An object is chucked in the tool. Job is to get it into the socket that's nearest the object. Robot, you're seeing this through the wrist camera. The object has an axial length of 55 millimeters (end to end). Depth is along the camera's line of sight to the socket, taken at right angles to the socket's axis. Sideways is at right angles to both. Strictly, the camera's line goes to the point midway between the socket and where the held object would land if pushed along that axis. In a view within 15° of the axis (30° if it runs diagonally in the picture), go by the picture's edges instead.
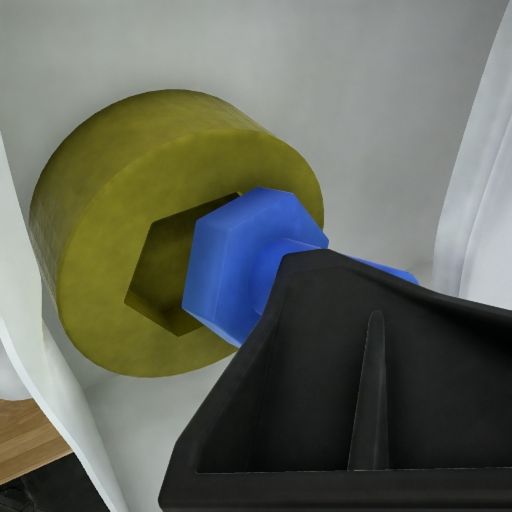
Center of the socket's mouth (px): (207, 268)
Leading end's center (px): (242, 265)
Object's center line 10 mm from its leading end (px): (266, 273)
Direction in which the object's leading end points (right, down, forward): [-0.69, -0.22, 0.69]
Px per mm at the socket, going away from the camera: 2.3
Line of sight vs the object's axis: 46 deg
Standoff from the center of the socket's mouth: 8.2 mm
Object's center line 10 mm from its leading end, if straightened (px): (259, 284)
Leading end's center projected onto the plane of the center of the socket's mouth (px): (230, 251)
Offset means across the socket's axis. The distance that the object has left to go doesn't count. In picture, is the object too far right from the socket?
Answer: Yes
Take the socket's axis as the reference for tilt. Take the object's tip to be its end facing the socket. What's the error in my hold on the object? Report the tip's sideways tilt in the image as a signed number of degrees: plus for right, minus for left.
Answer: -20°
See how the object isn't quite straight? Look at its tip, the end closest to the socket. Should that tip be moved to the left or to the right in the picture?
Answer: Right
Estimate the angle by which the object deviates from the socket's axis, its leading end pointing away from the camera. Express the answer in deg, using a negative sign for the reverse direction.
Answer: +6
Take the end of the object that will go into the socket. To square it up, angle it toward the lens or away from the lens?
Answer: Toward the lens
